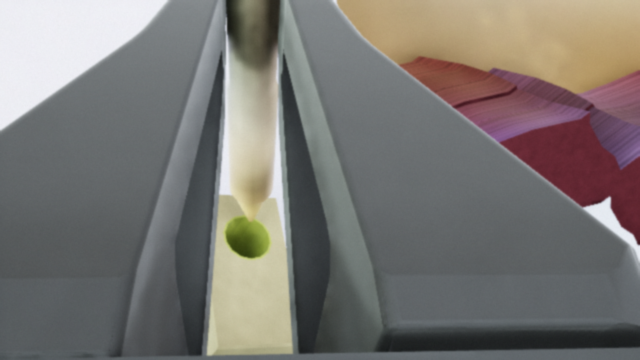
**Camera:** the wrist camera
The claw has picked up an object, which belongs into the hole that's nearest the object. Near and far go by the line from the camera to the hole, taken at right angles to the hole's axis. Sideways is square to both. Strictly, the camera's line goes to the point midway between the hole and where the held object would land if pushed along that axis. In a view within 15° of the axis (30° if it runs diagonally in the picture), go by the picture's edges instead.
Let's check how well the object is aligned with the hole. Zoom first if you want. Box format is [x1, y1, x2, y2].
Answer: [170, 140, 330, 300]
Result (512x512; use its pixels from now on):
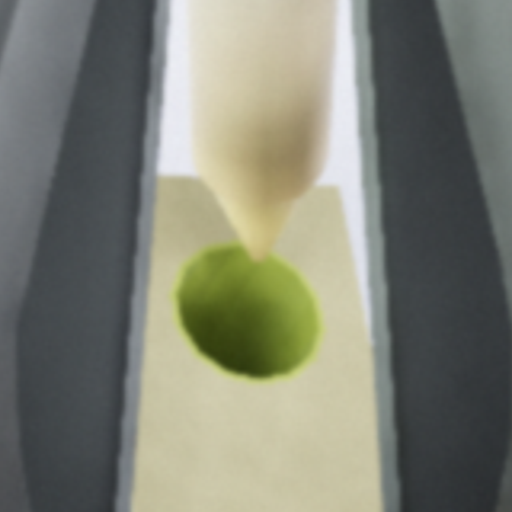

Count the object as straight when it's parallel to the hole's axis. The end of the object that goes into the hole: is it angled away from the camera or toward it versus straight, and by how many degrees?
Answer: Away from the camera, 10°

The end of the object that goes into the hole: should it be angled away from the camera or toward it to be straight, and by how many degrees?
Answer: Toward the camera, 10°

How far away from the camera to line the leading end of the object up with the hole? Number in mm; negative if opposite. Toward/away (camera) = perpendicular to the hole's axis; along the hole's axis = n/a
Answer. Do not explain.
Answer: -3.8

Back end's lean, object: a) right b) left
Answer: b

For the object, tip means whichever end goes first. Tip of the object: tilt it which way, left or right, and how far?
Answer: 18° to the left
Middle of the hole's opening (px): (248, 311)
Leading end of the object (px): (258, 255)
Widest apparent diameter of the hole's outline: 148 px
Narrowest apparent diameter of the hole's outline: 120 px
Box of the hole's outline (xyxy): [177, 246, 318, 379]
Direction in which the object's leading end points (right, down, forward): [-0.09, 0.59, 0.80]
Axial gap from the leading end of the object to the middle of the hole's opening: 1.2 mm
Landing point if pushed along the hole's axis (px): (253, 263)
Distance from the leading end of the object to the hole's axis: 4.2 mm
